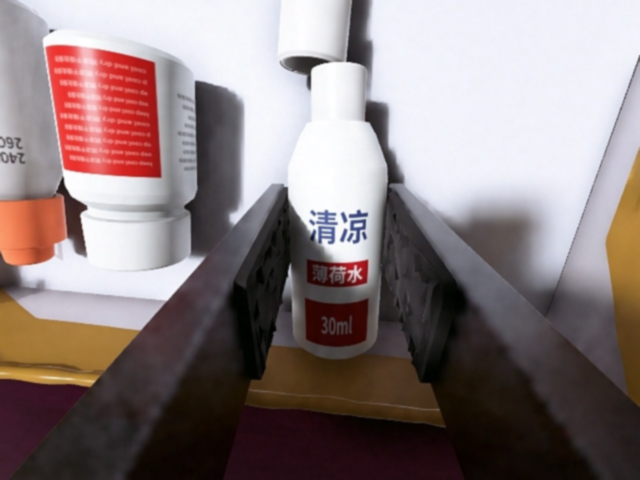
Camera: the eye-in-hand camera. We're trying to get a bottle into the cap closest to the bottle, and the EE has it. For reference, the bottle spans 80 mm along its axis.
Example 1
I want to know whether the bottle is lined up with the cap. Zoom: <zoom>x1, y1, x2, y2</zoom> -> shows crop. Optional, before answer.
<zoom>210, 0, 480, 270</zoom>
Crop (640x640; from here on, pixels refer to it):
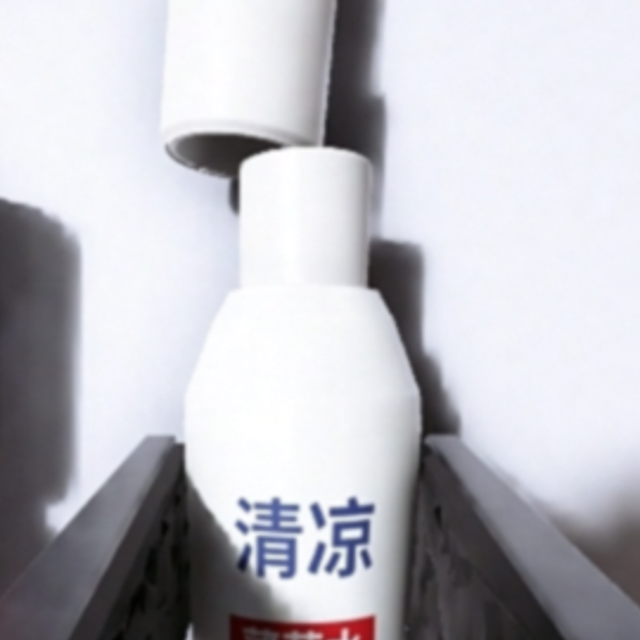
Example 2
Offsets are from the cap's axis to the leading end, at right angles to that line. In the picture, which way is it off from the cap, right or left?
right
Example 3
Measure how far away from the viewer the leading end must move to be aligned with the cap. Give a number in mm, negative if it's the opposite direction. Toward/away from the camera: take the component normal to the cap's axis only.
5.0
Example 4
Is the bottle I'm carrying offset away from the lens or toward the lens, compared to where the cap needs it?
It's offset toward the lens.
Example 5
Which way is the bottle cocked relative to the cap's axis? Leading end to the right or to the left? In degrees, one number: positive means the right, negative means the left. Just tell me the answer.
-6
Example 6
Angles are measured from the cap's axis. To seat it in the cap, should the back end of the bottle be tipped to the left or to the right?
left
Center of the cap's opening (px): [240, 158]
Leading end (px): [305, 165]
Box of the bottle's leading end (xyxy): [239, 145, 371, 183]
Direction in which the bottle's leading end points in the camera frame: [0.00, -0.96, -0.29]
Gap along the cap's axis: 1.3 mm
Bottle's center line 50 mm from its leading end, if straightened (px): [259, 597]
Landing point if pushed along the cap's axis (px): [306, 152]
